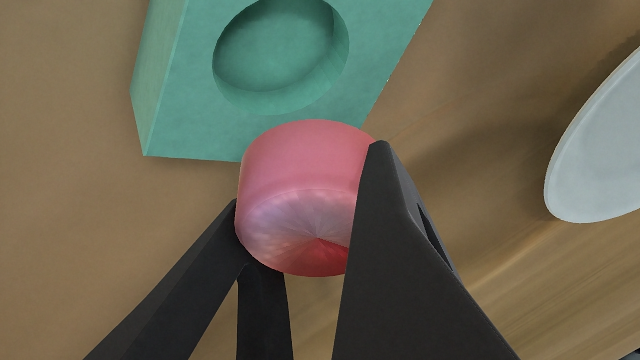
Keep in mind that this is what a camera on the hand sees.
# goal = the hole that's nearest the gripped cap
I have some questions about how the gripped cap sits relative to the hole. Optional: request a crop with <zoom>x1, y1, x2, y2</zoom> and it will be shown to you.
<zoom>70, 0, 400, 330</zoom>
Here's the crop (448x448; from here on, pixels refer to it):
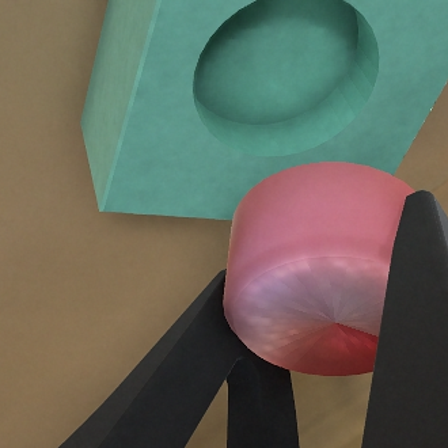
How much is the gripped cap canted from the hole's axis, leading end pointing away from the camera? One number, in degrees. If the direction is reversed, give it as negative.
7
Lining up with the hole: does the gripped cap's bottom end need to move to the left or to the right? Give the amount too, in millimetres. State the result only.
5.8 mm right
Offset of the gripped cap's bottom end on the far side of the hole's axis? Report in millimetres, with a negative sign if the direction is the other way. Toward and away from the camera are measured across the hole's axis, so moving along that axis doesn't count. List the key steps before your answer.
Leading end at (333, 237), hole at (289, 81)
Gap along the axis ≈ 28.5 mm
Pushed straight in, it lands at (280, 131)
Its miss has a component of 39.7 px further from the camera
Scale that way ≈ 4.33 px/mm
Offset = 39.7 / 4.33 = 9.2 mm
So: 9.2
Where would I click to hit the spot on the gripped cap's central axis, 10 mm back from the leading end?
(333, 285)
